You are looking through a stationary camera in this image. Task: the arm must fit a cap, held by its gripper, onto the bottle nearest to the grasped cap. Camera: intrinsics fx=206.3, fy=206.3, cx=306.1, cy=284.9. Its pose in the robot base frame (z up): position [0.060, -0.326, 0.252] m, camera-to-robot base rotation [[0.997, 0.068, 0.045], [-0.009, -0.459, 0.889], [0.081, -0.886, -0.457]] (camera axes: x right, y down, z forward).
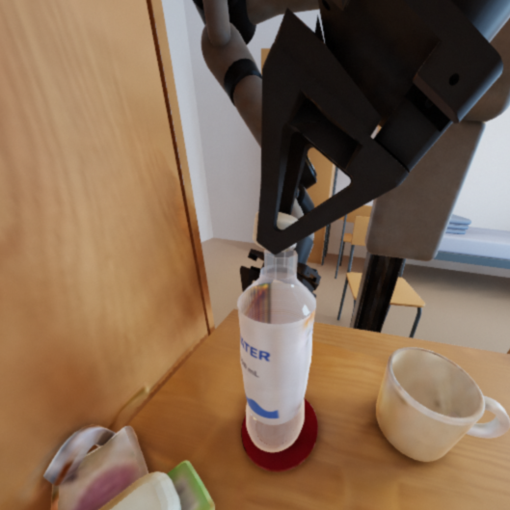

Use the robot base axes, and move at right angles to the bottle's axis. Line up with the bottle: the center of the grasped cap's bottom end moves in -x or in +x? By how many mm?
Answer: 4.6 mm +x
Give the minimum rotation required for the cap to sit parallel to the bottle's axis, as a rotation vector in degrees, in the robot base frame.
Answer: [-2, -8, 0]
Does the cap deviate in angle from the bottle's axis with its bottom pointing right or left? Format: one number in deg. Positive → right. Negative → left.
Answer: -7.6
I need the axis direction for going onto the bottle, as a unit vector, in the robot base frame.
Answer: [0.00, 0.00, -1.00]
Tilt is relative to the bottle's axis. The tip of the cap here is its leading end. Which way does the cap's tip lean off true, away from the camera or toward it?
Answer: Away
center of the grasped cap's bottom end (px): (274, 244)
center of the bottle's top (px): (280, 252)
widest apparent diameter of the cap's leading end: 40 px
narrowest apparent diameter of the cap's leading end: 13 px
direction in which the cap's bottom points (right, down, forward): [-0.22, 0.85, 0.48]
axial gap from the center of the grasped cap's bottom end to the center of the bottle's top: 4.8 mm
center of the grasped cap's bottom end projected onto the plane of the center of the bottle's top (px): (274, 251)
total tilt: 8.2°
